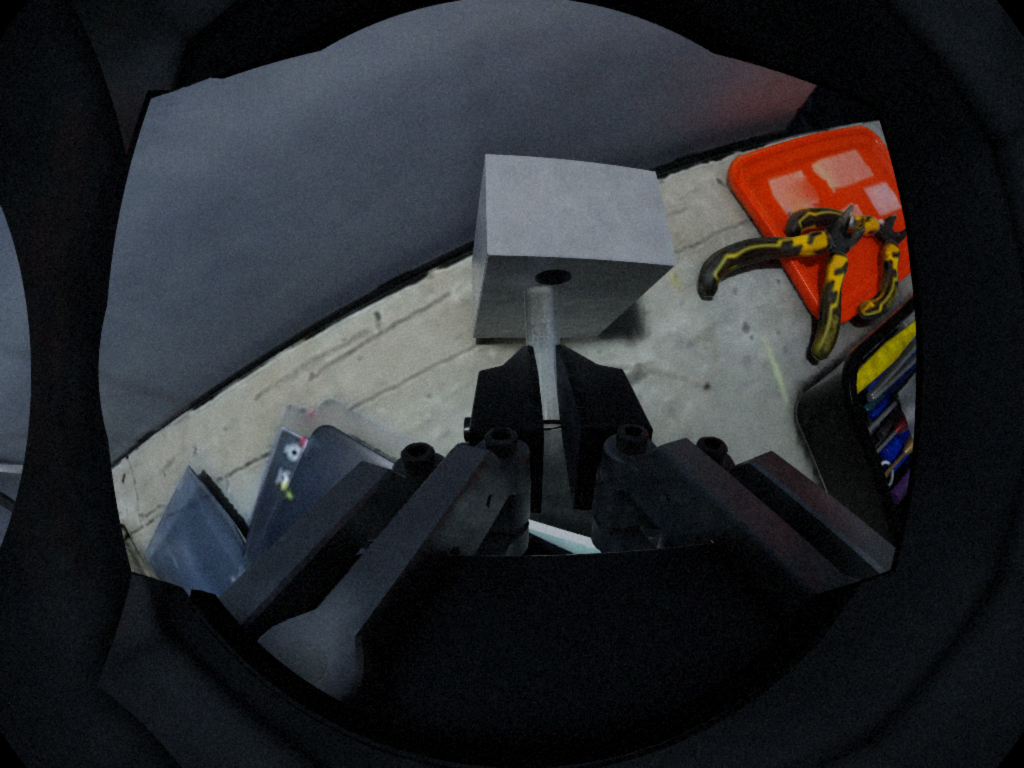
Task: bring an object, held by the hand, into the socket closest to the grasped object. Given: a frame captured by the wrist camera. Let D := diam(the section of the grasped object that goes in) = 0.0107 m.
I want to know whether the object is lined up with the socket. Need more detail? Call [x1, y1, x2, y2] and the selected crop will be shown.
[470, 250, 640, 420]
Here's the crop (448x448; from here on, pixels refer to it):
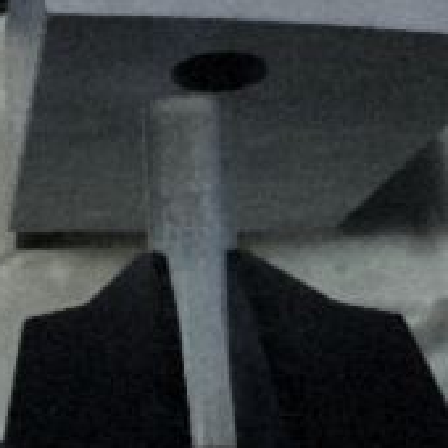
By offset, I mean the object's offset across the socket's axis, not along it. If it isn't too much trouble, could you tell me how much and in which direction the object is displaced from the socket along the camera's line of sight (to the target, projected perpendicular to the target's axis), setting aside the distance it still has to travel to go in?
8.0 mm away from the camera
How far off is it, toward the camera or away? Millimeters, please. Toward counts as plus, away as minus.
-8.0 mm
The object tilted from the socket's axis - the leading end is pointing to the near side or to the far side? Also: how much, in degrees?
6° to the far side
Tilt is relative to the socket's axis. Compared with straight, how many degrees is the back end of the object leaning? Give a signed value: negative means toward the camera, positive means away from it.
-6°
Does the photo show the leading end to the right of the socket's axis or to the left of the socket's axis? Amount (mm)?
4.5 mm left
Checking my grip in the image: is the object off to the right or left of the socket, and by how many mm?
Left, 4.5 mm
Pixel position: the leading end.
[184, 110]
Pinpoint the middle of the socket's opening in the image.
[219, 72]
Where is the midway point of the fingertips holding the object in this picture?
[192, 270]
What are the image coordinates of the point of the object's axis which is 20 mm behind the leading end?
[193, 261]
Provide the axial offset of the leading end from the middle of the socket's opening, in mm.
1.1
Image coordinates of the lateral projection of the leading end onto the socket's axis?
[220, 81]
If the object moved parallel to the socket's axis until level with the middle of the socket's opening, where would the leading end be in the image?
[184, 101]
